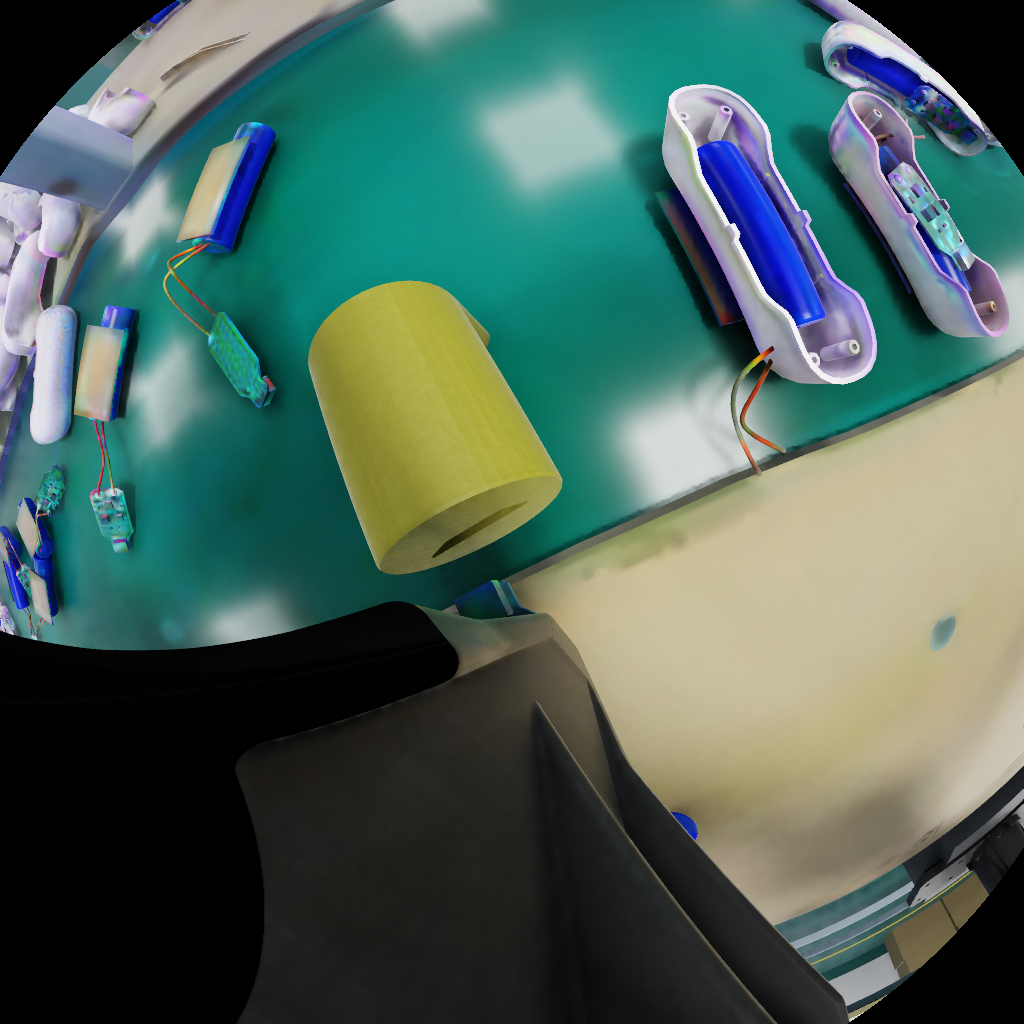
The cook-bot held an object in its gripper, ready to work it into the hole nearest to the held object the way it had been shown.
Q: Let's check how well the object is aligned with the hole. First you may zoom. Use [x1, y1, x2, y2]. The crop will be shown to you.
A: [350, 440, 610, 700]
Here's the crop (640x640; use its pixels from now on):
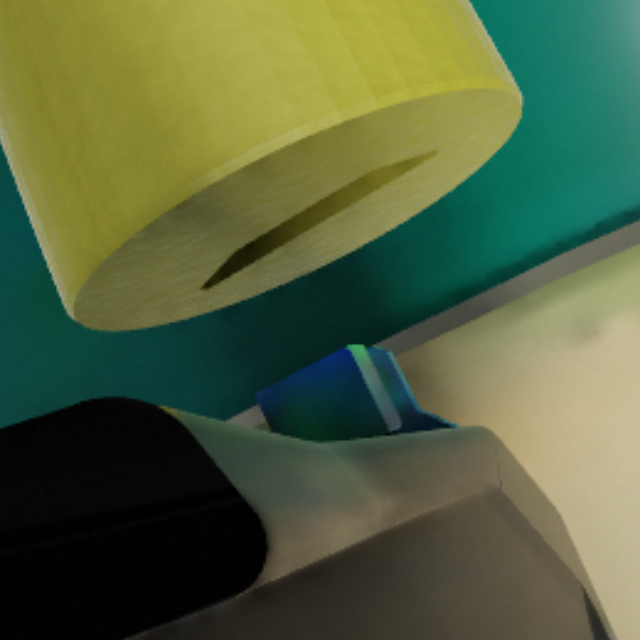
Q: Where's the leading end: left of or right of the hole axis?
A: left
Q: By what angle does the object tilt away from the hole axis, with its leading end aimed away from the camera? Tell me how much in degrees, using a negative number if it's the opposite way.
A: -1
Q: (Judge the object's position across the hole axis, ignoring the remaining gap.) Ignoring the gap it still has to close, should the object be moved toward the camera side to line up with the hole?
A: Yes
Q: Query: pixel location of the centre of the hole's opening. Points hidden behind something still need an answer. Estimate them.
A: (303, 222)
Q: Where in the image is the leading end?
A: (310, 368)
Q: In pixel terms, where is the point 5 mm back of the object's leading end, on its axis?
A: (338, 425)
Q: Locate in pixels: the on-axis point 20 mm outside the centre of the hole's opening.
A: (424, 465)
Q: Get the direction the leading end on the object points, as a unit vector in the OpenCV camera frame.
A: [-0.44, -0.87, 0.22]
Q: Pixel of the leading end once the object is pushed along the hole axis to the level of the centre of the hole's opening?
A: (260, 264)
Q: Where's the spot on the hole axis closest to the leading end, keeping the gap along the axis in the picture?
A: (358, 333)
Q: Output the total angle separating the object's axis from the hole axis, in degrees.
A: 1°
